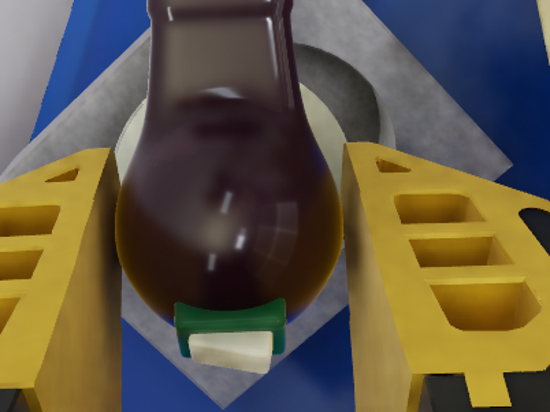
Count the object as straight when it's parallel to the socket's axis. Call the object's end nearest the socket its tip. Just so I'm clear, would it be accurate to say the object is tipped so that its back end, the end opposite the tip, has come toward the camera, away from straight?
Yes
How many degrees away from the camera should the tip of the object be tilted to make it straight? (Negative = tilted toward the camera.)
-12°
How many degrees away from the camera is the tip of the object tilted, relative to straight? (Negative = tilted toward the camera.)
12°
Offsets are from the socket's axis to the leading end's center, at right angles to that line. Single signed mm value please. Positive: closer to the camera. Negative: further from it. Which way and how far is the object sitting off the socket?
-3
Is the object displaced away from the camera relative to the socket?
Yes
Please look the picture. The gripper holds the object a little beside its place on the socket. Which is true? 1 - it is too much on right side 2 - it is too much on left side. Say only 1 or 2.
2
